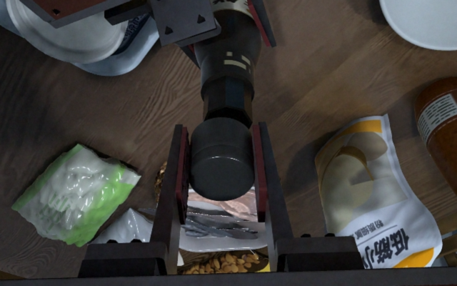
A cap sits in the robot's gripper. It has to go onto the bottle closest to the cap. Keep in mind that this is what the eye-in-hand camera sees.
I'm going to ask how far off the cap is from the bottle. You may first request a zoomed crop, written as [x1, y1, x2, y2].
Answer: [150, 80, 290, 220]
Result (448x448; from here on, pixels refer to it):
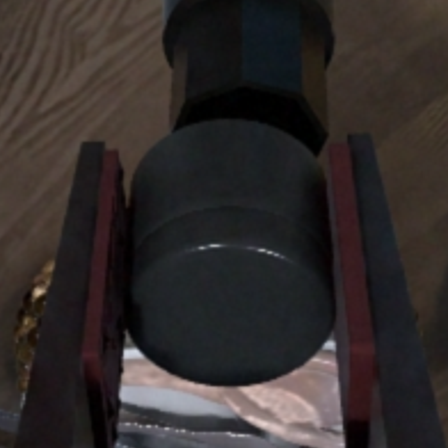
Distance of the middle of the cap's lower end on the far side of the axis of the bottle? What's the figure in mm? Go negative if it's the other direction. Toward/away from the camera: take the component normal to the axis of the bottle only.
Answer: 3
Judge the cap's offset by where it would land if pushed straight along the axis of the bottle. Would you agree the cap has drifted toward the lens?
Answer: No
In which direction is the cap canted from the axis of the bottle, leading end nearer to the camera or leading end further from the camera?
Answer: Further
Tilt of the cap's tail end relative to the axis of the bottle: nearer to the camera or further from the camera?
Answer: Nearer
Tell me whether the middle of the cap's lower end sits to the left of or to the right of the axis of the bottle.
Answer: Left
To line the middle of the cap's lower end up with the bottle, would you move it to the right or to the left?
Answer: Right
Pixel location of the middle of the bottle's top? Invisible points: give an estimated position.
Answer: (247, 140)
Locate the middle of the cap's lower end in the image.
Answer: (229, 199)
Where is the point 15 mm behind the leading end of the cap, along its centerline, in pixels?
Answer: (229, 264)
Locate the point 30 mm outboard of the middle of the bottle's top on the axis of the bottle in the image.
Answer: (246, 284)
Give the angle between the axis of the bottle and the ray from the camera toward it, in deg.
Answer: 44
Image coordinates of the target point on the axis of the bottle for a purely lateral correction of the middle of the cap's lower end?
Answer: (247, 186)
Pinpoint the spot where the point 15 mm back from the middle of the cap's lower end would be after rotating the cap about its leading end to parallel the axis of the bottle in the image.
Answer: (227, 272)
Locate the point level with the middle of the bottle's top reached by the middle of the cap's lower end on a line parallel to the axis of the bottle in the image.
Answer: (230, 153)
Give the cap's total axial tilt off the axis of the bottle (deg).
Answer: 7
